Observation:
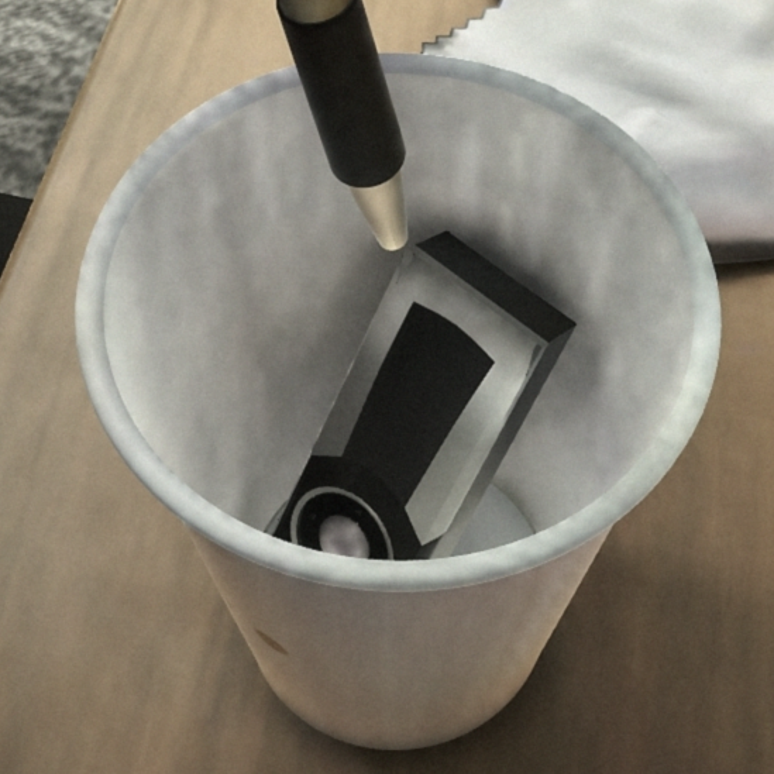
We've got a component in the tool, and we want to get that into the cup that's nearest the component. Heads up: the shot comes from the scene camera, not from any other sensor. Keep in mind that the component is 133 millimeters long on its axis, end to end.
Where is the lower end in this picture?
(393, 237)

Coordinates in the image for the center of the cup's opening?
(401, 283)

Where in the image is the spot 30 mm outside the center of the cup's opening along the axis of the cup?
(403, 145)

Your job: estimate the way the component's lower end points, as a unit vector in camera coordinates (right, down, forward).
[0.12, 0.52, 0.84]

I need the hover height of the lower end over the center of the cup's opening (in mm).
11.6

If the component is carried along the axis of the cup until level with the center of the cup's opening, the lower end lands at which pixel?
(392, 287)

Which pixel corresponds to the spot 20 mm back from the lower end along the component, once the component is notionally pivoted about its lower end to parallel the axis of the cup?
(394, 140)

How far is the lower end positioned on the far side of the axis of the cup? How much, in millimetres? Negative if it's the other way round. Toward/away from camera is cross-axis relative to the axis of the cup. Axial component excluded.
-0.6

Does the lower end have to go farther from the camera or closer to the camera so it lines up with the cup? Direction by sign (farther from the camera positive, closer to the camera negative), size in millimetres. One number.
0.6

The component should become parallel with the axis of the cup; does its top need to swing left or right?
right

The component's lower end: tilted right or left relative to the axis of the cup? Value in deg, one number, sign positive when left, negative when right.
-10

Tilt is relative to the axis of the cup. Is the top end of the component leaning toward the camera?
Yes

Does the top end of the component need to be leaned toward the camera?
No
